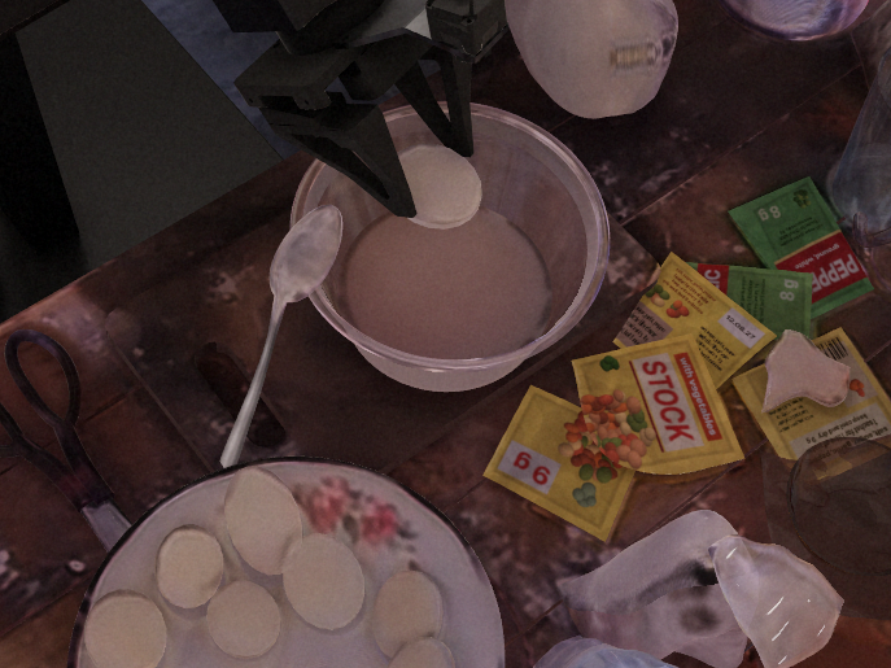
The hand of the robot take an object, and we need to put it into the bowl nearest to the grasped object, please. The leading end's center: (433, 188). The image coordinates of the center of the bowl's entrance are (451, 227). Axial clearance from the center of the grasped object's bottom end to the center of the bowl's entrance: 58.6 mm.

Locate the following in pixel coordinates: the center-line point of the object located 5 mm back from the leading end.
(433, 183)

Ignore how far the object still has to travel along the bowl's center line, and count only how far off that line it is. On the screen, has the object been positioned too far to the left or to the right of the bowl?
It has been positioned too far to the left.

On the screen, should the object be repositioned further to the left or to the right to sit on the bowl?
It should be repositioned further to the right.

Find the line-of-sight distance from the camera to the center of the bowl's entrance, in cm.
77.9 cm

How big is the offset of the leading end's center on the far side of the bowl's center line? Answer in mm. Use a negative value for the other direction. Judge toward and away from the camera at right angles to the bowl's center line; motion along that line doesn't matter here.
-16.5

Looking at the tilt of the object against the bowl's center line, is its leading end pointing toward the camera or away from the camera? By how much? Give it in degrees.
away, 1 deg

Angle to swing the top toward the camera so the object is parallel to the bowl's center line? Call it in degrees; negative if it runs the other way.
-1

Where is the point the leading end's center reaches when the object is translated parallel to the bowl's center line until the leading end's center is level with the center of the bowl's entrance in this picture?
(428, 250)
